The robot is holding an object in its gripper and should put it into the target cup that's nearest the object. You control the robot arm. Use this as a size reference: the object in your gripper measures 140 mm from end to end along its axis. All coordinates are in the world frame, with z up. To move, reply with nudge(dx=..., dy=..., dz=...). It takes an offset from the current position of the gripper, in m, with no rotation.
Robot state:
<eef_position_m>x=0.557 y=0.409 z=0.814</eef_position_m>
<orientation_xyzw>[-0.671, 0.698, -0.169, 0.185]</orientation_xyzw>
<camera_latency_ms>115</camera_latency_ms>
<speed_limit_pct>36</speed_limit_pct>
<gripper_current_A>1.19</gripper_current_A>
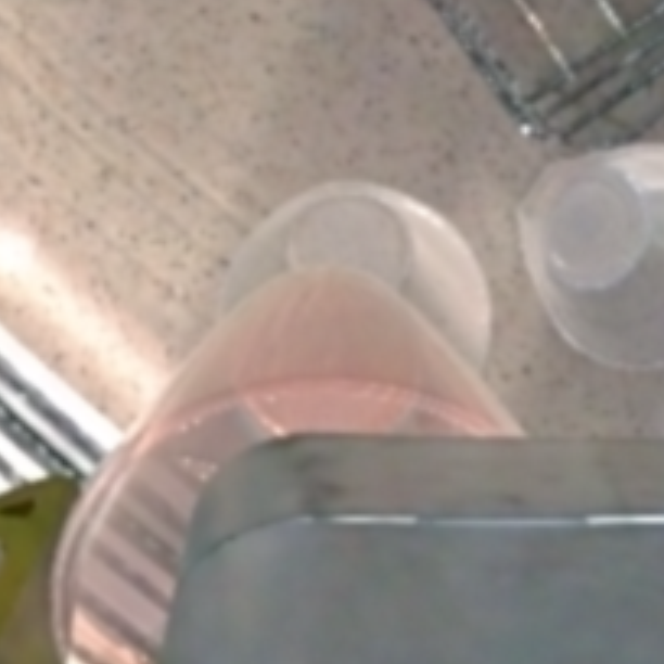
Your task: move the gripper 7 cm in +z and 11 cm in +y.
nudge(dx=0.000, dy=0.110, dz=0.070)
